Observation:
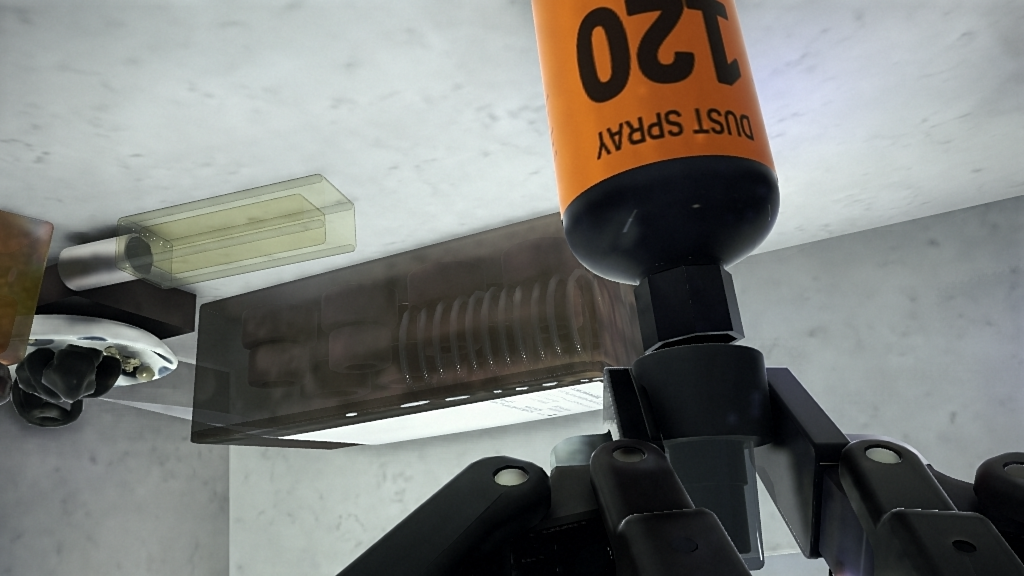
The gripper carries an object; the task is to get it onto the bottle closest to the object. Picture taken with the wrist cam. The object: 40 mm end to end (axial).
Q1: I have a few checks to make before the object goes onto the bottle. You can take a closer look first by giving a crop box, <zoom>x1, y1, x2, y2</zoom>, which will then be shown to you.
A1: <zoom>540, 276, 840, 576</zoom>
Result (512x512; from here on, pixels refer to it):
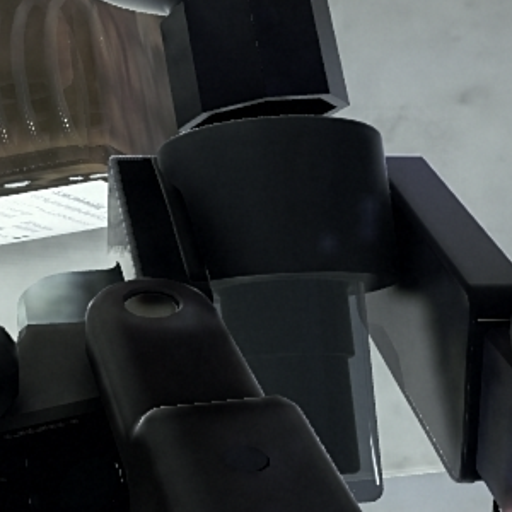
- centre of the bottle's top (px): (261, 118)
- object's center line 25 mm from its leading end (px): (290, 359)
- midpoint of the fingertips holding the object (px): (256, 227)
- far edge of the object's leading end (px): (271, 166)
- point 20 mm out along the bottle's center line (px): (293, 281)
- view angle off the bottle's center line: 77.6°
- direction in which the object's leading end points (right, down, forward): [-0.02, -0.94, 0.34]
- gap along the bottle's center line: 4.1 mm
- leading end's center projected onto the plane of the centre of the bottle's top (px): (260, 109)
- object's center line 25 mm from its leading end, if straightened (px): (308, 358)
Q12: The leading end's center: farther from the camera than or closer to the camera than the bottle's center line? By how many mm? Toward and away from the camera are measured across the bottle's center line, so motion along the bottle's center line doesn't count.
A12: closer, 4.6 mm
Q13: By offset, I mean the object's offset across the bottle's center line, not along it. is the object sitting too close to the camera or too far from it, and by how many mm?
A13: too close to the camera, 4.6 mm
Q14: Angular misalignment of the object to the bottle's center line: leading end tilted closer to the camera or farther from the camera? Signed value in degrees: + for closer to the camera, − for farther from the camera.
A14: -2.4
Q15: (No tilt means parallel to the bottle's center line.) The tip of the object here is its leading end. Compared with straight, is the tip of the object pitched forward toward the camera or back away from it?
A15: The tip is pitched back away from the camera.
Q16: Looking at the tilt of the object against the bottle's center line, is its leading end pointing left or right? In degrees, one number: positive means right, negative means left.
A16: 4.6
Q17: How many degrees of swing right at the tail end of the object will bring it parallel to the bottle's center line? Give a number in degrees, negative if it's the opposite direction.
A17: 4.6
